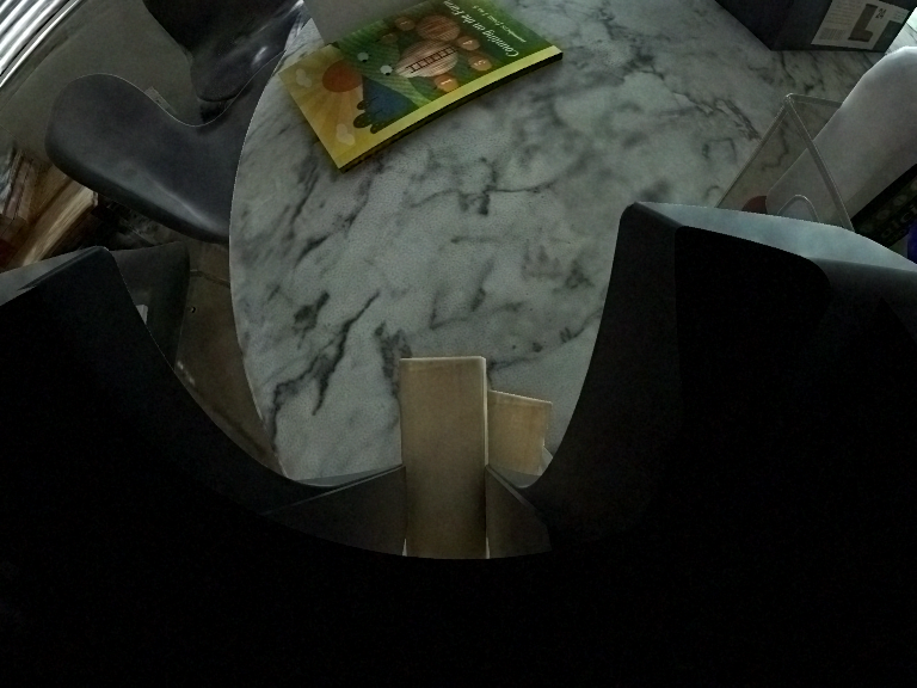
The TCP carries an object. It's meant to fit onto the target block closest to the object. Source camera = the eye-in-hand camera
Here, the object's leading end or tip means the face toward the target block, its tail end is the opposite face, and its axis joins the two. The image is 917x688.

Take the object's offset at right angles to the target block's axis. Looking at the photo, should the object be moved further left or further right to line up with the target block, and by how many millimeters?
Further right, 13.9 mm
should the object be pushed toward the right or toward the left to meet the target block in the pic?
toward the right
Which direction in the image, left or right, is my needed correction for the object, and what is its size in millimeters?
Right, 13.9 mm
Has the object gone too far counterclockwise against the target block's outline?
Yes
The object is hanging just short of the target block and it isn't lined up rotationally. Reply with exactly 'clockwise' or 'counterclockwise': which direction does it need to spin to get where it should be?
clockwise
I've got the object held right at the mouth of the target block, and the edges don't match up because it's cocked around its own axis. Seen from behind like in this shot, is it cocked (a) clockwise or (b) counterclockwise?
b
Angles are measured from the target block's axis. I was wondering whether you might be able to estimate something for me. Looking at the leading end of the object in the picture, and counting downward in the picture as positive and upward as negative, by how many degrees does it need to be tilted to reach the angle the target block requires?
+10.0°
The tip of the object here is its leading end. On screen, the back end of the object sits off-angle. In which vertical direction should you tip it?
Up
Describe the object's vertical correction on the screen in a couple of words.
Move it down
